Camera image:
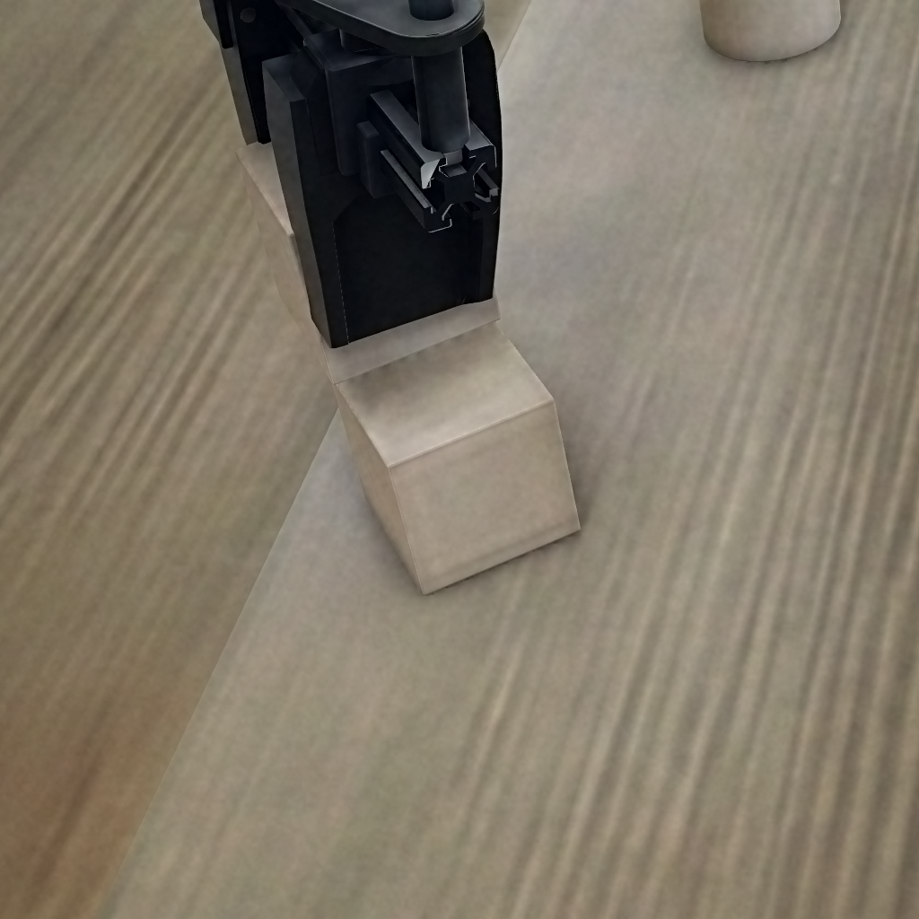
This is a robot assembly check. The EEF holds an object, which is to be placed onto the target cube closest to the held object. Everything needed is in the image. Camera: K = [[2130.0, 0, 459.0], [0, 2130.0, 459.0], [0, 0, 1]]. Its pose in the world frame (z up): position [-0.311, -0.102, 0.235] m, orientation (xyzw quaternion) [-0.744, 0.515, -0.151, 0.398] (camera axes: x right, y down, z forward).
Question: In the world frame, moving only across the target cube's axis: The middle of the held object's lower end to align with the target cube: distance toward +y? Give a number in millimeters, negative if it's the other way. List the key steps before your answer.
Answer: Move to the right ≈ 4.7 mm, along [0.57, -0.82, 0.00]
Move away from the viewer ≈ -8.1 mm, along [0.82, 0.57, 0.00]
y: 4.7 × -0.82 + -8.1 × 0.57 = -8.5 mm
Answer: -8.5

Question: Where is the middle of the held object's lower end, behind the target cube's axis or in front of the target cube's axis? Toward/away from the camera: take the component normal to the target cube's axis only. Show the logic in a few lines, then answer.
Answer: Lower end at (388, 307), target cube at (438, 383)
Gap along the axis ≈ 11.1 mm
Pushed straight on, it lands at (402, 361)
Its miss has a component of 30.3 px away from the viewer
Scale that way ≈ 3.74 px/mm
Offset = 30.3 / 3.74 = 8.1 mm
Answer: behind

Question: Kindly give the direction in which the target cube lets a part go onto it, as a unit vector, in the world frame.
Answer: [0.00, 0.00, -1.00]

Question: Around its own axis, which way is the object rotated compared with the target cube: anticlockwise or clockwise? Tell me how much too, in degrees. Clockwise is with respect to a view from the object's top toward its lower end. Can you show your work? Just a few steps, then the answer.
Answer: Across its lower end, its midline runs from (305, 340) to (470, 275)
Matched to the target cube, that would run from (305, 340) to (469, 275)
So it's rolled about 1° clockwise
Answer: 1 deg clockwise

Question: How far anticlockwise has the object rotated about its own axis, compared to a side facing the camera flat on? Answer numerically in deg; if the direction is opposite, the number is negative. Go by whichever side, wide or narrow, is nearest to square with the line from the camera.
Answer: +11

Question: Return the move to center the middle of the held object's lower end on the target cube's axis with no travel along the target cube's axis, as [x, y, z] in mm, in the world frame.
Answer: [-3.9, -8.5, 0.0]

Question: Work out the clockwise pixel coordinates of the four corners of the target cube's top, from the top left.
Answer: (326, 370), (486, 306), (555, 398), (386, 466)

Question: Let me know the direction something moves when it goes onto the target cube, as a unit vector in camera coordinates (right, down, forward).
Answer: [0.19, 0.75, 0.64]

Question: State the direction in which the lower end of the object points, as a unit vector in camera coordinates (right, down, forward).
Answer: [0.19, 0.75, 0.63]

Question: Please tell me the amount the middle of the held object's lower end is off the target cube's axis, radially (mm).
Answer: 9.4
